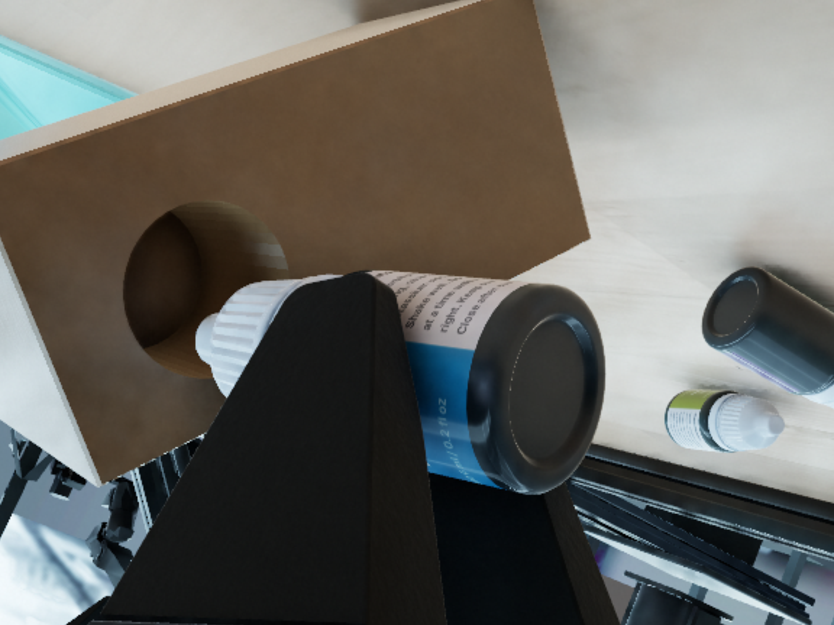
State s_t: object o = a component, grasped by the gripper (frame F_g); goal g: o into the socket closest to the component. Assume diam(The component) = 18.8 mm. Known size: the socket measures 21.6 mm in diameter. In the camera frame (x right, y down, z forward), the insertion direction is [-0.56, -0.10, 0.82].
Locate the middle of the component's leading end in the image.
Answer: (213, 338)
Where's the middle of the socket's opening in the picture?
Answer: (210, 290)
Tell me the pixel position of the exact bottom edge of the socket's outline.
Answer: (189, 377)
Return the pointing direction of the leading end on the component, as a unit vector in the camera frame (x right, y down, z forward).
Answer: [-0.76, -0.09, 0.64]
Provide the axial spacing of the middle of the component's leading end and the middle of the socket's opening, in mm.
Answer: 5.7 mm
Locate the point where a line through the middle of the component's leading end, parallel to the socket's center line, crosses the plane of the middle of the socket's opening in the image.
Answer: (193, 333)
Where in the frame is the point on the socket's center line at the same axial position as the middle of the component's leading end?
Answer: (230, 293)
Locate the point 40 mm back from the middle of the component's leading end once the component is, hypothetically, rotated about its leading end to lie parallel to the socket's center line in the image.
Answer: (404, 392)
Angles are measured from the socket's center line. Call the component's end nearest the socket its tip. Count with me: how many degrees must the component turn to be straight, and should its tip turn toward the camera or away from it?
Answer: 15 degrees, away from the camera.
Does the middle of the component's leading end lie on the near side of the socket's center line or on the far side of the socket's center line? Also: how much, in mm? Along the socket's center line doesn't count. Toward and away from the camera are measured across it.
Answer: Near side, 0.8 mm
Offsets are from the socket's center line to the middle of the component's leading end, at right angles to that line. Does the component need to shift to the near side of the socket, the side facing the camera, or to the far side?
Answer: far
